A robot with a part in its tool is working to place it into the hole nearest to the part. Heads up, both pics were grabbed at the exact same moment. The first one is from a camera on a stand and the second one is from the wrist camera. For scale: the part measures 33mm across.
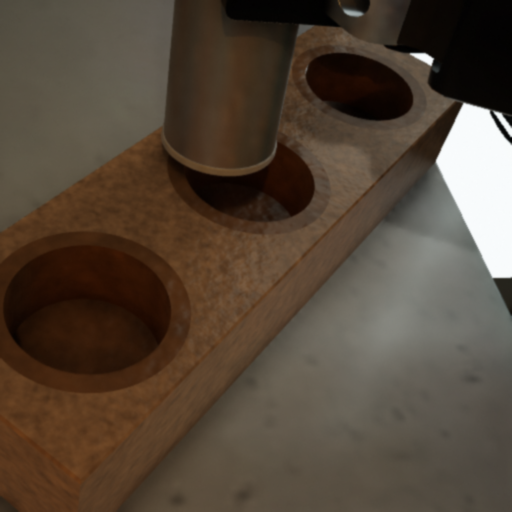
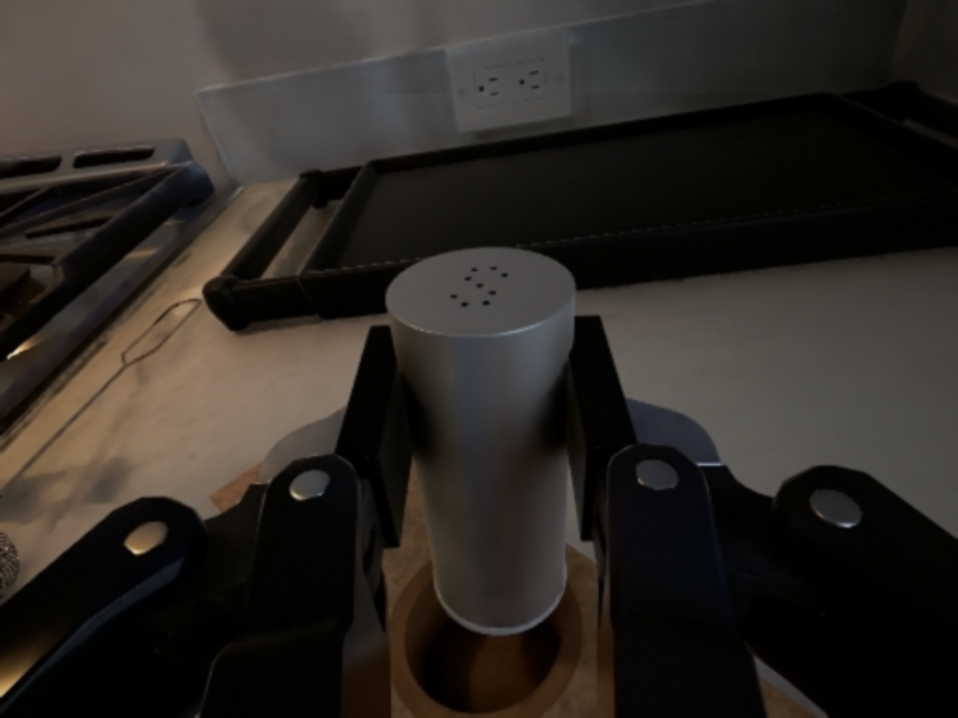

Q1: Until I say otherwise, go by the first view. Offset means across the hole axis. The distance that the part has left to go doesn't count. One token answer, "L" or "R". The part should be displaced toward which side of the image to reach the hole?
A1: R
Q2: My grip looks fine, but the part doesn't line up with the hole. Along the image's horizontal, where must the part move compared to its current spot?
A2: To the right of it.
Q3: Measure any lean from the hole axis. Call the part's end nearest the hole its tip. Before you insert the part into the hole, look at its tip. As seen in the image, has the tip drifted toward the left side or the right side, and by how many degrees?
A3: The right side, 3 degrees
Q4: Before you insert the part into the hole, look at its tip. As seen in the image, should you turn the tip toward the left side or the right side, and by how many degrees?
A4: The left side, 3 degrees
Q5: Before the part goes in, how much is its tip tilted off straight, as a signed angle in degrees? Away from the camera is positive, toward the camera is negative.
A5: -4°
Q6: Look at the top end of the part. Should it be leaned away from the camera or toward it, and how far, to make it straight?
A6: Toward the camera, 4 degrees
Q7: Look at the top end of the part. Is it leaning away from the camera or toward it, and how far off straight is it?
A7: Away from the camera, 4 degrees
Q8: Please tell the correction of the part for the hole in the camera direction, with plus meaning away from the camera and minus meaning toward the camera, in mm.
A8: -2.2 mm
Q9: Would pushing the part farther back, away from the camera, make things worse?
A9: Yes
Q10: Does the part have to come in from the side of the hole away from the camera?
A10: Yes
